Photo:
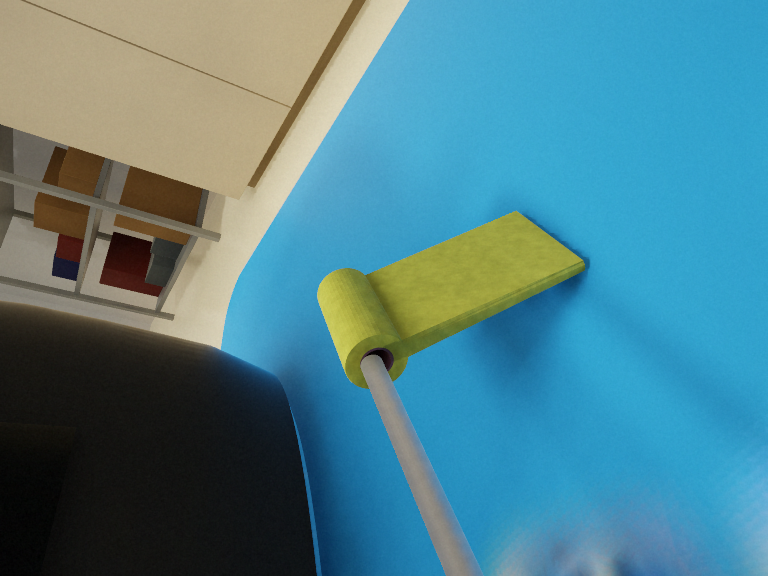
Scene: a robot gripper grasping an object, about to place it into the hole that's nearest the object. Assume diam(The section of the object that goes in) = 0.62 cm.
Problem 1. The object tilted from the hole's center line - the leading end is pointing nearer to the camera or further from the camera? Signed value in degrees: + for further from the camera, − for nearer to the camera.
0
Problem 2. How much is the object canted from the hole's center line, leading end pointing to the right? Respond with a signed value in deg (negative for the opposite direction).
0
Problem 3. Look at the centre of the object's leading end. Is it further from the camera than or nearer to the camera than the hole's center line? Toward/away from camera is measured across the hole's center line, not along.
Nearer
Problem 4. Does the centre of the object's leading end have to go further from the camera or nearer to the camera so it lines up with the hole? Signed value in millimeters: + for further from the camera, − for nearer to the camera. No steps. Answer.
1.7
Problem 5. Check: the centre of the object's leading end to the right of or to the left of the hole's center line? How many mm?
Left, 1.5 mm
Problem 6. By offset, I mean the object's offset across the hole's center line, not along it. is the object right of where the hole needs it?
no
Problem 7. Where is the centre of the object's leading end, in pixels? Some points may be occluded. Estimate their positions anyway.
[371, 363]
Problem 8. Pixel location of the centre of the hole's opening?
[377, 362]
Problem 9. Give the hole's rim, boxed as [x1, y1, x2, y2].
[362, 349, 391, 374]
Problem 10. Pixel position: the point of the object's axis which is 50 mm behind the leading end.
[437, 514]
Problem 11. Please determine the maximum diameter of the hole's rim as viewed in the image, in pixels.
30 px
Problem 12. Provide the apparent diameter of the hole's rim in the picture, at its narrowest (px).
24 px
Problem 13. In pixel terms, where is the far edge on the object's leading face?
[374, 371]
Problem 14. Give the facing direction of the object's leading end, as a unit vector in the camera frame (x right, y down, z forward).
[-0.27, -0.47, 0.84]
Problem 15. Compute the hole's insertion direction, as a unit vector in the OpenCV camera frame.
[-0.28, -0.46, 0.84]
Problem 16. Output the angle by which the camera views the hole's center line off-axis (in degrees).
38 deg
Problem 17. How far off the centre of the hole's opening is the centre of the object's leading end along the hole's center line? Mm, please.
1.4 mm
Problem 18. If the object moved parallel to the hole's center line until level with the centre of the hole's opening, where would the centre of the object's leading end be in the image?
[369, 360]
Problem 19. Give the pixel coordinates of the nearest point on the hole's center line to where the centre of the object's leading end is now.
[378, 365]
